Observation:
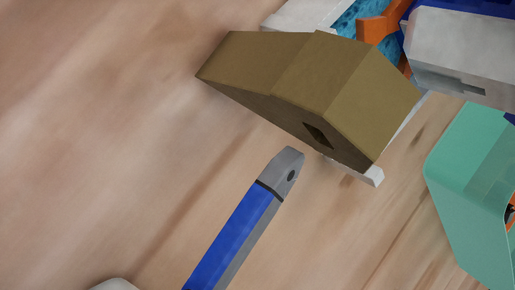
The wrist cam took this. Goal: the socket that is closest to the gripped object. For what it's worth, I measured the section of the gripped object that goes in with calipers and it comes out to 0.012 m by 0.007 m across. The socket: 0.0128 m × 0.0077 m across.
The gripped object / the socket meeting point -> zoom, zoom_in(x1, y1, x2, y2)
zoom_in(190, 100, 370, 280)
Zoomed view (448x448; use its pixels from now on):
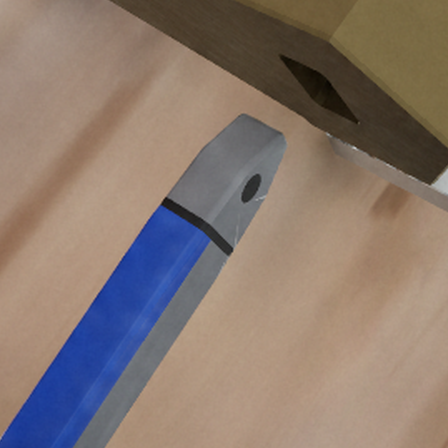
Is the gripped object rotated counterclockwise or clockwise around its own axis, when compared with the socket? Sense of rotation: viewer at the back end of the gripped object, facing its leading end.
clockwise
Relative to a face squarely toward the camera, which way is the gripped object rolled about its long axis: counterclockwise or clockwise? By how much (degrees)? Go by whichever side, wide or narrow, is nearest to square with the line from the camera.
25° counterclockwise
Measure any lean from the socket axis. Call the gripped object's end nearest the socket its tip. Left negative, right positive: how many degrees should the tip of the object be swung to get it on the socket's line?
2°
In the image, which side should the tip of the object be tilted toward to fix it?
Right
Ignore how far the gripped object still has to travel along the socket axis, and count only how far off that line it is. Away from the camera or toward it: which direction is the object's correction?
Toward the camera.
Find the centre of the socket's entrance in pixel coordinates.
(319, 89)
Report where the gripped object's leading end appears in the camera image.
(266, 125)
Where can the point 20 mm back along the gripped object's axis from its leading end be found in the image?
(176, 259)
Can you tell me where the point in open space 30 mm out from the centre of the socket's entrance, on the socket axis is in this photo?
(172, 296)
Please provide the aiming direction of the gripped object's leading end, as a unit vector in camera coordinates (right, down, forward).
[0.56, -0.81, 0.16]
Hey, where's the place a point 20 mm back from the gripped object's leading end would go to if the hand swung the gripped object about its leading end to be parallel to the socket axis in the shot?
(172, 256)
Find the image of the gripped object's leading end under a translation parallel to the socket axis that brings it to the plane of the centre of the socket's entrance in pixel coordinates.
(293, 87)
